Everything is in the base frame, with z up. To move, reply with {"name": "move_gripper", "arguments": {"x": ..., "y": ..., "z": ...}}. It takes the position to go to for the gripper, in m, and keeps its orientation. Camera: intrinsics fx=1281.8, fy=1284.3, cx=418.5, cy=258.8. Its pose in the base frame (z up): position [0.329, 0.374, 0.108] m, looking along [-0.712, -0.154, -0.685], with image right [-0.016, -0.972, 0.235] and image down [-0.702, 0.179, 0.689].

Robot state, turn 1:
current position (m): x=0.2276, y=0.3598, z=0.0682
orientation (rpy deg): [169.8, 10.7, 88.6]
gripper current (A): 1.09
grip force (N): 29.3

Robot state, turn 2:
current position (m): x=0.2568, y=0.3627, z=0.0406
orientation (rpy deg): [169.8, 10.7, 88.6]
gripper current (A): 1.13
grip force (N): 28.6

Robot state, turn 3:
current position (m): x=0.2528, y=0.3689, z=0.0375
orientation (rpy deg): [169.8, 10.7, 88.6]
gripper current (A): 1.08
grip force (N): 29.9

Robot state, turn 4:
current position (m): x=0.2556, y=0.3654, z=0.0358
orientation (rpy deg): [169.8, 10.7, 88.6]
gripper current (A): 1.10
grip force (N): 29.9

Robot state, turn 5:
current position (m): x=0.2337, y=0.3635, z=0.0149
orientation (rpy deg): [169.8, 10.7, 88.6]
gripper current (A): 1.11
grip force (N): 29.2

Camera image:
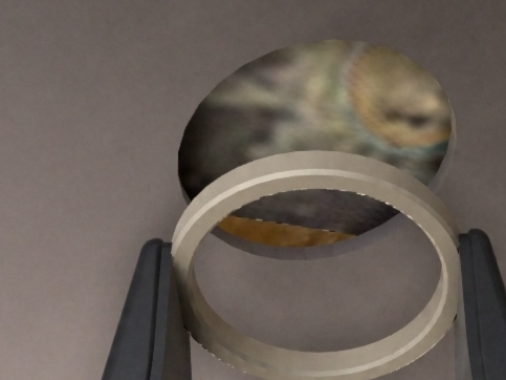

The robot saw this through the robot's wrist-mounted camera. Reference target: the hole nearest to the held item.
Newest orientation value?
[169.8, 10.7, 88.6]
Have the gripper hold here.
{"name": "move_gripper", "arguments": {"x": 0.2337, "y": 0.3635, "z": 0.0149}}
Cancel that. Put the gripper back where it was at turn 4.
{"name": "move_gripper", "arguments": {"x": 0.2556, "y": 0.3654, "z": 0.0358}}
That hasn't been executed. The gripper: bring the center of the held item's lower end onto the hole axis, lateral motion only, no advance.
{"name": "move_gripper", "arguments": {"x": 0.2377, "y": 0.3608, "z": 0.0149}}
